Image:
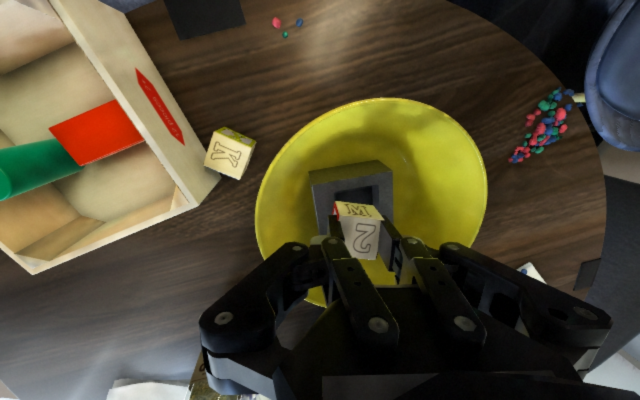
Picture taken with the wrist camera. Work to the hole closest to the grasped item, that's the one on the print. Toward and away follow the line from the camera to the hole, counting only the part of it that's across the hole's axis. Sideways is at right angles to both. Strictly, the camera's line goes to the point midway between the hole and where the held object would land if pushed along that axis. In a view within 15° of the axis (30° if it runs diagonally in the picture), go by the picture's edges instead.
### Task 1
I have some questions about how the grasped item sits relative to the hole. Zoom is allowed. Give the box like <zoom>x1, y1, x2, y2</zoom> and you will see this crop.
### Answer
<zoom>270, 120, 410, 260</zoom>
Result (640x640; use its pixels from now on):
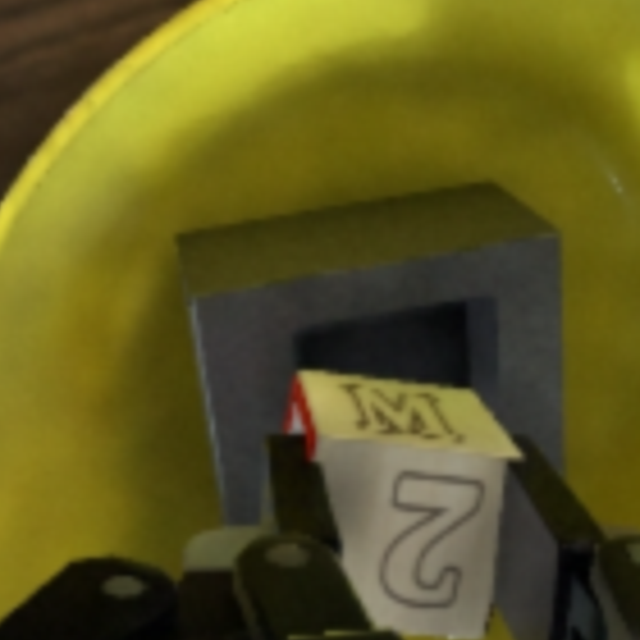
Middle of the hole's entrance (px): [401, 401]
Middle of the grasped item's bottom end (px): [370, 461]
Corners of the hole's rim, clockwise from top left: [289, 329], [496, 293], [503, 467], [311, 502]
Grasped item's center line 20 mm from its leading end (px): [391, 509]
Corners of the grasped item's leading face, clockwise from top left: [292, 367], [477, 390], [444, 550], [266, 530]
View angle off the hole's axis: 30 degrees
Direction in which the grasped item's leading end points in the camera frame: [-0.04, -0.28, 0.96]
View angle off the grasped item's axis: 23 degrees
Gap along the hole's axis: 15.2 mm
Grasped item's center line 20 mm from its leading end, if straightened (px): [400, 523]
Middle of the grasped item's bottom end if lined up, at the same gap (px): [424, 439]
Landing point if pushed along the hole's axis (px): [351, 421]
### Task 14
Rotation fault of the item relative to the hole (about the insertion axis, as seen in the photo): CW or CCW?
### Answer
CW
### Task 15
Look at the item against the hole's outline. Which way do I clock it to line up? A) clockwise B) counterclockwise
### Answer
B
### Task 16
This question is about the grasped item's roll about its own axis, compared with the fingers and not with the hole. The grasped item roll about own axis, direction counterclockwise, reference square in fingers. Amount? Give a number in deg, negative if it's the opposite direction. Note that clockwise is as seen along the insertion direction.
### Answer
-7
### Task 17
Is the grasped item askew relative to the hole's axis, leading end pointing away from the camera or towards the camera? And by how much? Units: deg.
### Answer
8 degrees away
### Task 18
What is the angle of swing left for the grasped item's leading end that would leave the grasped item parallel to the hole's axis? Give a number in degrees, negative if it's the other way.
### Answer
0
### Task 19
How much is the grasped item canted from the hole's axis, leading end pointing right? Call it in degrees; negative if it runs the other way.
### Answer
0
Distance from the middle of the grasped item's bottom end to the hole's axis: 9.8 mm
